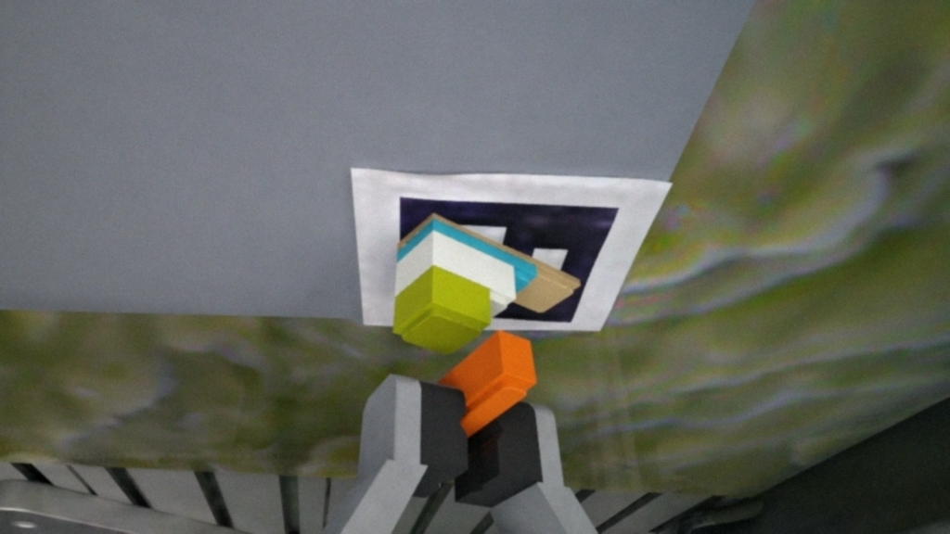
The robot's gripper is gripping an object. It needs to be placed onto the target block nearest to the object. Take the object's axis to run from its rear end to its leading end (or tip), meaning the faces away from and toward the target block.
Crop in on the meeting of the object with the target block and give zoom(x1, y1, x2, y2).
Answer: zoom(300, 220, 550, 470)
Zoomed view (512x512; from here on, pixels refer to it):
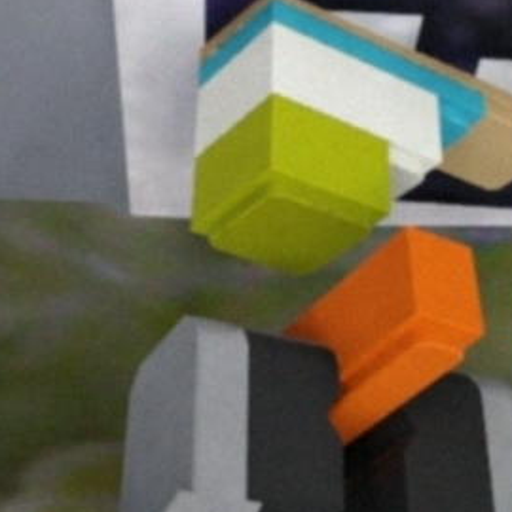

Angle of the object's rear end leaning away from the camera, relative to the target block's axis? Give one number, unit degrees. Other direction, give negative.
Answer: -5.0

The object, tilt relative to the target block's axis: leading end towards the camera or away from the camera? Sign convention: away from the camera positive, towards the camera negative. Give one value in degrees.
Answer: 5.0

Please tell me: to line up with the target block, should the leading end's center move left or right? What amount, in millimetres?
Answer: Left, 5.7 mm

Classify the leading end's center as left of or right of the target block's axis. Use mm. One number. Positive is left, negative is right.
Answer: -5.7

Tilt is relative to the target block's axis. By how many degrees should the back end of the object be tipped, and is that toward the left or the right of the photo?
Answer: 2.9°, toward the left.

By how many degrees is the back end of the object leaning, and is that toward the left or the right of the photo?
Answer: 2.9°, toward the right.

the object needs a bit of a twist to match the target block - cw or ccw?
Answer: cw

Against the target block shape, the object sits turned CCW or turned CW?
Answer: CCW

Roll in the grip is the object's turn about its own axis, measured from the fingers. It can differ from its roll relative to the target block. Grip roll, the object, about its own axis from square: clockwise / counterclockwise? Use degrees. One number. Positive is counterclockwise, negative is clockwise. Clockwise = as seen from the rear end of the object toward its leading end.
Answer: -5.8

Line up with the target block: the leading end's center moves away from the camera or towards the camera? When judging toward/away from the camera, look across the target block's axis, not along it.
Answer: Away

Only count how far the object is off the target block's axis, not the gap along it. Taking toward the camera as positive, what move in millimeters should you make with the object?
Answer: -1.9 mm

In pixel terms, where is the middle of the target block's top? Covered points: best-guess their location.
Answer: (290, 238)

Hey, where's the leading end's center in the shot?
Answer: (344, 314)

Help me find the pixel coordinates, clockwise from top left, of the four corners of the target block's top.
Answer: (200, 245), (273, 190), (380, 230), (304, 280)

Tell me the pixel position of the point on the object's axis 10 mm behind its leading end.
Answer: (351, 403)

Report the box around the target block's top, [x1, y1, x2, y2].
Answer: [200, 190, 380, 280]

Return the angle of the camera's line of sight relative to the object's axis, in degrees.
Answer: 58.8 degrees

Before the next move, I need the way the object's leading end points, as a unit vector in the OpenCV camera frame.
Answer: [-0.07, -0.75, 0.65]

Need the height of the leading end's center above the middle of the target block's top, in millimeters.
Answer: 10.0 mm

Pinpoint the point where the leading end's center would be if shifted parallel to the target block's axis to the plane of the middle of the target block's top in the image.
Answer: (343, 229)

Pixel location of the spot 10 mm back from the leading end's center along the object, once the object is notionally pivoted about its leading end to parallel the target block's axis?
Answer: (346, 407)

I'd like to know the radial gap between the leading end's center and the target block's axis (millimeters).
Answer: 6.0 mm
